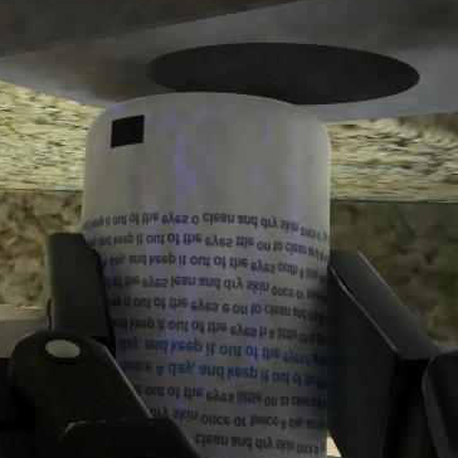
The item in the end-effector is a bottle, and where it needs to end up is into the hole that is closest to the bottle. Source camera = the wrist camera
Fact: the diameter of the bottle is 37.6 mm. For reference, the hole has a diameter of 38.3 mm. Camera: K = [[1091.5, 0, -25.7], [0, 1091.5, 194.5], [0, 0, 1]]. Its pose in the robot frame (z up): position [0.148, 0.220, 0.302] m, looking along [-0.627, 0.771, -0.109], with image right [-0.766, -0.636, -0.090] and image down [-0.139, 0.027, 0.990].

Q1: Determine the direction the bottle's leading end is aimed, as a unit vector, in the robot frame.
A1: [-0.04, 0.07, -1.00]

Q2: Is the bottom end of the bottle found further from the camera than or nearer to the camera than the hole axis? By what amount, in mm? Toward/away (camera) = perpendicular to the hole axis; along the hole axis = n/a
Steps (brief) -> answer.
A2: Leading end at (206,119), hole at (277,77)
Gap along the axis ≈ 4.3 mm
Pushed straight in, it lands at (207,93)
Its miss has a component of 18.7 px further from the camera
Scale that way ≈ 1.47 px/mm
Offset = 18.7 / 1.47 = 12.7 mm
So: 12.7 mm further

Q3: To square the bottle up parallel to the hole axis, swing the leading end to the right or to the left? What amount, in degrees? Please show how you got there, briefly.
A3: Leading end at (206,119)
30 mm back along its center line: (199,309)
If it were straight, that would be at (193,309)
The difference has a component of 6.7 px to the right
At about 6.62 px/mm, that's 6.7 / 6.62 = 1.0 mm
Its tail end leans asin(1.0 / 30) = 2° that way, so its leading end points to the left
So: 2° right

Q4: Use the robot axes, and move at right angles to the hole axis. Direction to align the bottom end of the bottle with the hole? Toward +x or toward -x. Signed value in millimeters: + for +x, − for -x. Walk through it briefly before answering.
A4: Move to the right ≈ 10.1 mm, along [-0.61, -0.79, 0.00]
Move further from the camera ≈ -12.7 mm, along [-0.79, 0.61, 0.00]
x: 10.1 × -0.61 + -12.7 × -0.79 = 3.9 mm
So: 3.9

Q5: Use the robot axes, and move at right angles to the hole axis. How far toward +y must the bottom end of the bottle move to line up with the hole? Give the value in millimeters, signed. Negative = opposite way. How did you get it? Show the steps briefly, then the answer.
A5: Move to the right ≈ 10.1 mm, along [-0.61, -0.79, 0.00]
Move further from the camera ≈ -12.7 mm, along [-0.79, 0.61, 0.00]
y: 10.1 × -0.79 + -12.7 × 0.61 = -15.7 mm
So: -15.7

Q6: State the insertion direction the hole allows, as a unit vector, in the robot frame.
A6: [0.00, 0.00, -1.00]

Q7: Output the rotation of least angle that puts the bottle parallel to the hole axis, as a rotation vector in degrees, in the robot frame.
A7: [-4, -2, 0]

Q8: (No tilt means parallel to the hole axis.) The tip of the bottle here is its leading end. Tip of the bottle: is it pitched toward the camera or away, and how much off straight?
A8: Away, 4°

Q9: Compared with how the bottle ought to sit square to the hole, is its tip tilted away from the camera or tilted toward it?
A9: Away from the camera

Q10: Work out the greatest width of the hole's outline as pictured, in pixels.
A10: 274

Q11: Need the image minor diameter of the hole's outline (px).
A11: 62

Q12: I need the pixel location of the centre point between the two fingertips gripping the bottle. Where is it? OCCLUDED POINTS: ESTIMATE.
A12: (193,293)

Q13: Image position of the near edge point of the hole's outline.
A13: (284,42)

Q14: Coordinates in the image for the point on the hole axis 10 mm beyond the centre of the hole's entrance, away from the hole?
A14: (273,145)

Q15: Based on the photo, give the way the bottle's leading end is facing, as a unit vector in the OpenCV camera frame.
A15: [0.07, -0.98, 0.19]

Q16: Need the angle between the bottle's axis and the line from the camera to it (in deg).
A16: 75

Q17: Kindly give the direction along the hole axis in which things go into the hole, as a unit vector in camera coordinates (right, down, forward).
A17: [0.09, -0.99, 0.11]

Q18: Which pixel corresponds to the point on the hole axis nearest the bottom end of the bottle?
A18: (275,106)

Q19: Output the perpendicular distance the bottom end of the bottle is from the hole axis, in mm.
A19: 16.3
